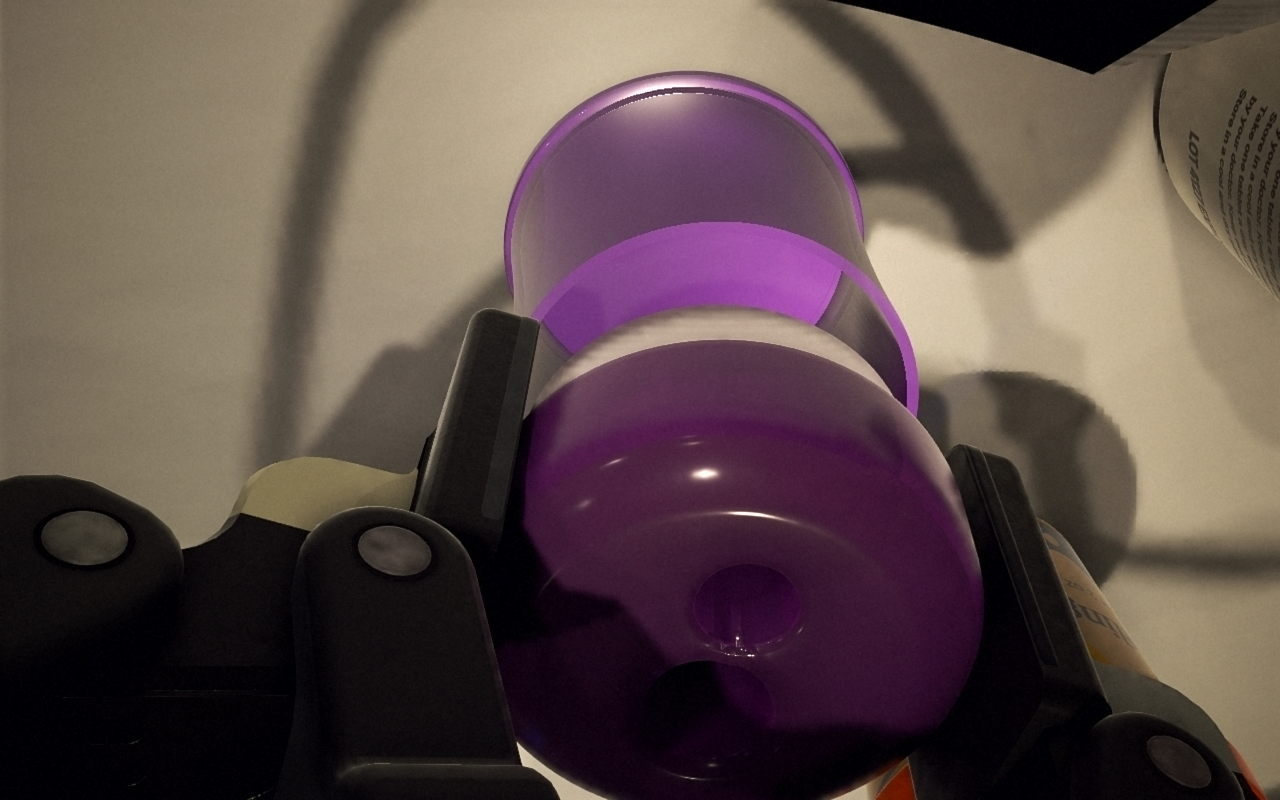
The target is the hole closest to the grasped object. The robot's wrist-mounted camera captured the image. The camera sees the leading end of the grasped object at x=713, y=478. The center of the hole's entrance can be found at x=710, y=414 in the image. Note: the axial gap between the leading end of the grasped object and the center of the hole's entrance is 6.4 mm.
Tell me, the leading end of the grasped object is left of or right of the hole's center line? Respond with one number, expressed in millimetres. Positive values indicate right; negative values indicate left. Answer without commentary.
-0.7

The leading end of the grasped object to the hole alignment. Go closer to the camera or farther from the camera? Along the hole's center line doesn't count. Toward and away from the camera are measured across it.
closer

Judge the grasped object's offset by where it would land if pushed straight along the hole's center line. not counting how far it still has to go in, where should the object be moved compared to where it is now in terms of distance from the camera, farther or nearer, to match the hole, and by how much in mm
nearer, 3.6 mm

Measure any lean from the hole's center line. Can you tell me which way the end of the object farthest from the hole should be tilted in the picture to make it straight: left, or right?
Right

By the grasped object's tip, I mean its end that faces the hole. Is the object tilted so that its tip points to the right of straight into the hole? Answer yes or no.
yes
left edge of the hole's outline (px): x=515, y=444
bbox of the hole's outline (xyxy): [512, 233, 907, 570]
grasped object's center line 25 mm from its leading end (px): x=721, y=646
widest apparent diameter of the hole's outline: 396 px
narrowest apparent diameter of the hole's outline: 333 px
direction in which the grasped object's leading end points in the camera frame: [0.02, -0.52, 0.85]
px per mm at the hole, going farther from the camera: 8.1
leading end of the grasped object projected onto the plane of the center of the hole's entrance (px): x=708, y=444
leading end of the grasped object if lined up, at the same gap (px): x=715, y=448
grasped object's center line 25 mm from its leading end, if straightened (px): x=738, y=644
